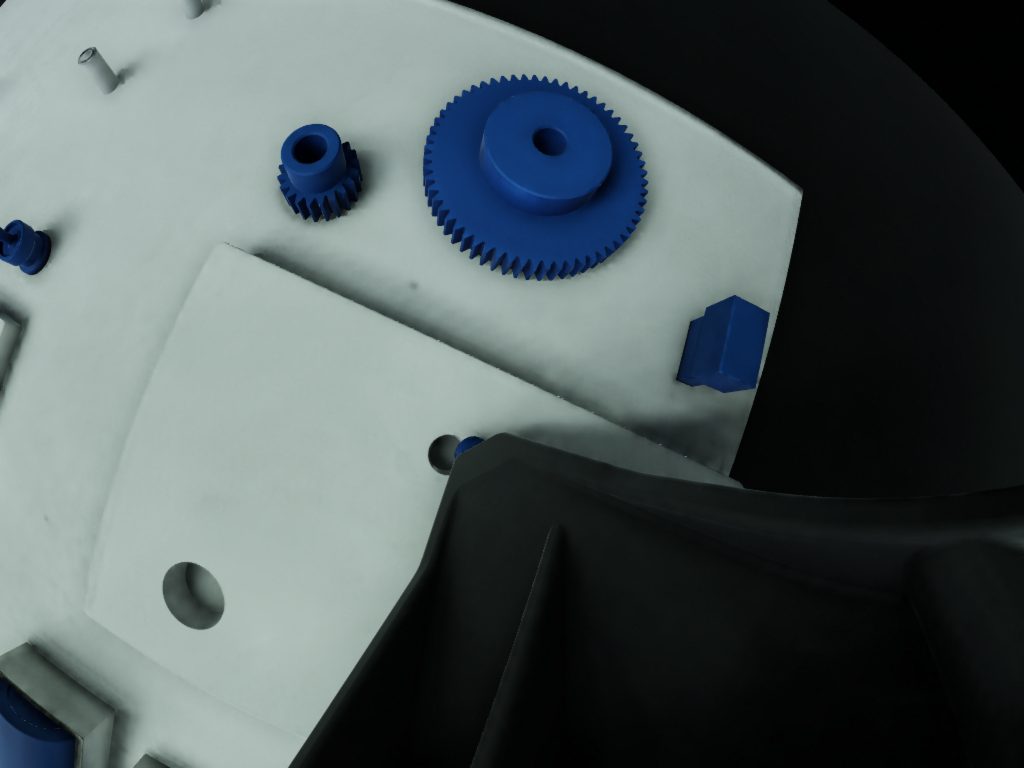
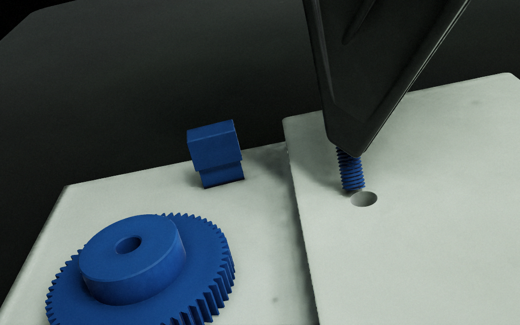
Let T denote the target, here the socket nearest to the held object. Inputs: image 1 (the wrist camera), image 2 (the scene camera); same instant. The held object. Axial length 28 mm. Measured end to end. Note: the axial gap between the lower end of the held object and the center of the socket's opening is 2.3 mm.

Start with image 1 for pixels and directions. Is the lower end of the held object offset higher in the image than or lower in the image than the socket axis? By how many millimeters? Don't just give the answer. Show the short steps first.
Leading end at (470, 453), socket at (448, 454)
Gap along the axis ≈ 2.3 mm
Pushed straight in, it lands at (469, 453)
Its miss has a component of 1.6 px up in the image
Scale that way ≈ 4.48 px/mm
Offset = 1.6 / 4.48 = 0.4 mm
Answer: higher, 0.4 mm
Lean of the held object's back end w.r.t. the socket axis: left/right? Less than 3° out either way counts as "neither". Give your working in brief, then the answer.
Leading end at (470, 453)
10 mm back along its center line: (492, 464)
If it were straight, that would be at (474, 455)
The difference has a component of 18.3 px right
At about 4.96 px/mm, that's 18.3 / 4.96 = 3.7 mm
Its back end leans asin(3.7 / 10) = 22° that way, so its leading end points left
Answer: right
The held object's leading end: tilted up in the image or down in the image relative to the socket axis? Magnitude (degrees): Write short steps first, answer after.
Leading end at (470, 453)
10 mm back along its center line: (492, 464)
If it were straight, that would be at (474, 455)
The difference has a component of 9.3 px down in the image
At about 4.97 px/mm, that's 9.3 / 4.97 = 1.9 mm
Its back end leans asin(1.9 / 10) = 11° that way, so its leading end points up in the image
Answer: up, 11°
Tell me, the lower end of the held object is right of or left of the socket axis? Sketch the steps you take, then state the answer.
Leading end at (470, 453), socket at (448, 454)
Gap along the axis ≈ 2.3 mm
Pushed straight in, it lands at (469, 453)
Its miss has a component of 20.3 px right
Scale that way ≈ 4.48 px/mm
Offset = 20.3 / 4.48 = 4.5 mm
Answer: right
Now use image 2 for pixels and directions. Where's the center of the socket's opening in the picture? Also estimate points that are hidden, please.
(363, 198)
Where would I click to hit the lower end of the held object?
(354, 188)
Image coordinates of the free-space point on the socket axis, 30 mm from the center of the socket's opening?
(353, 120)
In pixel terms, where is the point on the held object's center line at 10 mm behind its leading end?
(349, 159)
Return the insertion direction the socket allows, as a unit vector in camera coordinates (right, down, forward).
[0.20, 0.85, 0.49]
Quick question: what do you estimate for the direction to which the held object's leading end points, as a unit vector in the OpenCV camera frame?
[0.18, 0.98, 0.09]
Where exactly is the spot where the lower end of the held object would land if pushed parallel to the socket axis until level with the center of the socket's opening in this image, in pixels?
(354, 193)
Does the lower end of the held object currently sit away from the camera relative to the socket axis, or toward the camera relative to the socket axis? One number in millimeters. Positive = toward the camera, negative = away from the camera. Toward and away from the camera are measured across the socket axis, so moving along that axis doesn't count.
-3.7
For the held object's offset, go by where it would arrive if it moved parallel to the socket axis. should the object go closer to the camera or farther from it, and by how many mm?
closer to the camera, 3.7 mm
